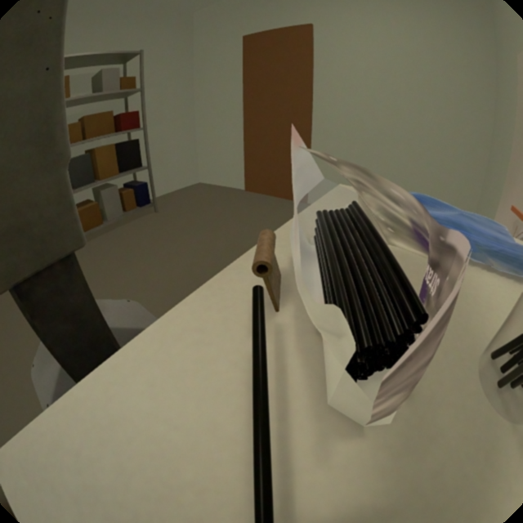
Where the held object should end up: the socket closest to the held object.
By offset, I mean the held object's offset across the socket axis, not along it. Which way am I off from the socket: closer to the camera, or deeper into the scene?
Deeper into the scene.
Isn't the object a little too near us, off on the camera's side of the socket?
No
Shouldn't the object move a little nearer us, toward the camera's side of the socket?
Yes
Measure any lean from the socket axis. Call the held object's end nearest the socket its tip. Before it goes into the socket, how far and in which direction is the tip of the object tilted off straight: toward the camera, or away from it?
4° toward the camera
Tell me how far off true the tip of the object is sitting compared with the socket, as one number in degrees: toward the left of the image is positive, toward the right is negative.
8°
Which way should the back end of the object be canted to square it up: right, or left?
It should be canted left.
